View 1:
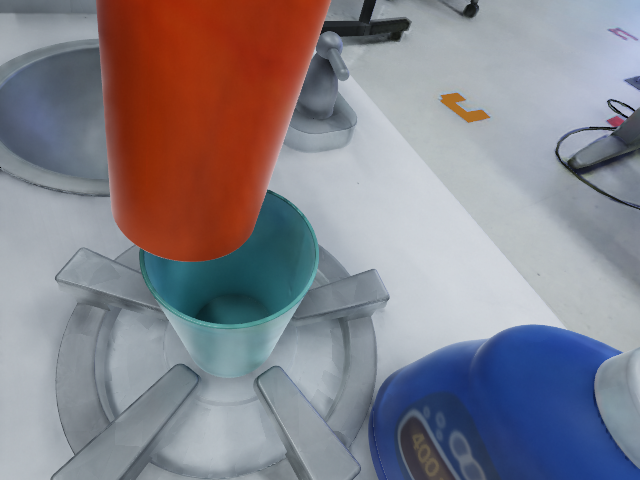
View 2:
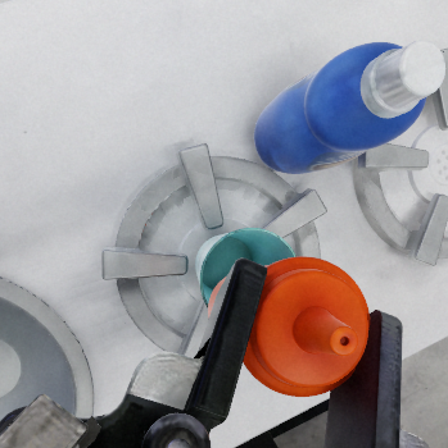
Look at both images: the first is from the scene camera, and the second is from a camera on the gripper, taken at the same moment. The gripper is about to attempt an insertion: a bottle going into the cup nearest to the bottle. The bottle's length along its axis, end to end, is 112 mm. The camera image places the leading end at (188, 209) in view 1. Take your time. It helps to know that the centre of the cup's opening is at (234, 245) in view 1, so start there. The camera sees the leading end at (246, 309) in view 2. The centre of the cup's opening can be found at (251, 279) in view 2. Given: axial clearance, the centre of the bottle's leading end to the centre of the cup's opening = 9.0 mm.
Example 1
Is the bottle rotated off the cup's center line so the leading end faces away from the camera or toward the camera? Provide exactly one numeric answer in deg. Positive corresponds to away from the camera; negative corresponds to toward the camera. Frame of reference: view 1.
-2.4

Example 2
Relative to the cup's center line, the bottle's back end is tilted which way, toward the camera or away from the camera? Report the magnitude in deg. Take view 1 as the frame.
2.4° away

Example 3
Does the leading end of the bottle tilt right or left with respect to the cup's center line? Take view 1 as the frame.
Left

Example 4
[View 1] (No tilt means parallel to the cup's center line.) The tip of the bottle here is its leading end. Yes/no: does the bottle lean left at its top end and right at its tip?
no

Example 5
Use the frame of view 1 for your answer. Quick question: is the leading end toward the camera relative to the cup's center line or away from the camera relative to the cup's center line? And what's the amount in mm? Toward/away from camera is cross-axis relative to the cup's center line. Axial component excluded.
6 mm away

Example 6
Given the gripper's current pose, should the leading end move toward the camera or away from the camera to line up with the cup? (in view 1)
Toward

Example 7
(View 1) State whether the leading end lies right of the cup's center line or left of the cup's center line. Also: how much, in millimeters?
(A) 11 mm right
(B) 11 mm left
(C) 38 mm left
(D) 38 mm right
B

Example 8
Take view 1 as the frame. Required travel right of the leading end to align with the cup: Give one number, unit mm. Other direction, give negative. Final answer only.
11
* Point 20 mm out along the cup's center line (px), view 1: (235, 197)
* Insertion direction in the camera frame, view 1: [-0.20, 0.58, 0.79]
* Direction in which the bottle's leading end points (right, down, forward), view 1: [-0.35, 0.61, 0.71]
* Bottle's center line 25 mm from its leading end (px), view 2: (257, 312)
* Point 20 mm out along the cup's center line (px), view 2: (263, 286)
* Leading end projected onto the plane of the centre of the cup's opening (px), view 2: (242, 305)
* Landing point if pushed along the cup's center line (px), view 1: (191, 229)

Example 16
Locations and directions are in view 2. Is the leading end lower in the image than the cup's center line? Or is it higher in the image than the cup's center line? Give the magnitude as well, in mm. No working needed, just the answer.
12 mm lower

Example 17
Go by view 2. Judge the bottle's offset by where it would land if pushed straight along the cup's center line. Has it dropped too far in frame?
Yes
